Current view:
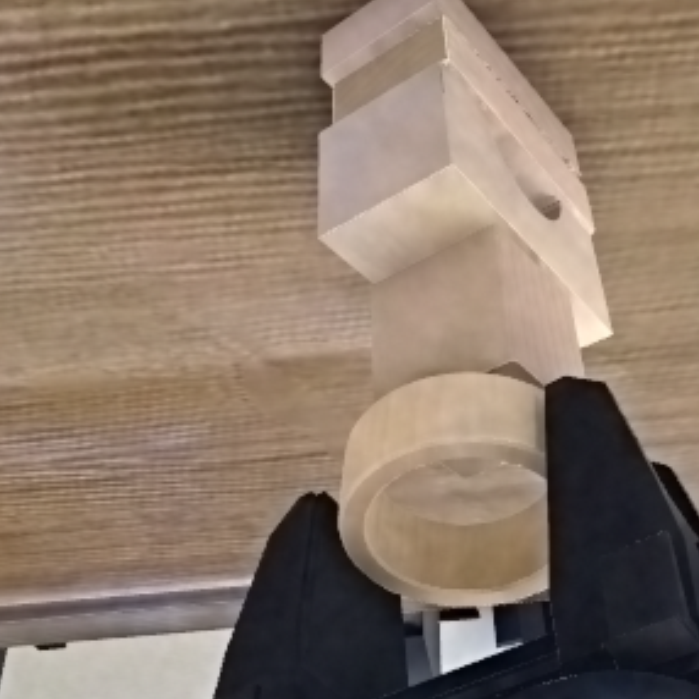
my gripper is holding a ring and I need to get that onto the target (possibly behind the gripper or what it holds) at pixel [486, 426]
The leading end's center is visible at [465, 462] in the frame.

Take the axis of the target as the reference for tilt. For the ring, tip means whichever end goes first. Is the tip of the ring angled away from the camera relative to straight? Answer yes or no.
yes
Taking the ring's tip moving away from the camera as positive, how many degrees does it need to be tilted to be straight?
-14°
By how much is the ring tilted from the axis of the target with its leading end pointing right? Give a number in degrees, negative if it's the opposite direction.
2
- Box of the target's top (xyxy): [370, 358, 598, 482]
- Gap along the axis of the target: 7 mm
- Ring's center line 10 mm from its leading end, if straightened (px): [470, 516]
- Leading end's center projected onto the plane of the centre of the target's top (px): [462, 427]
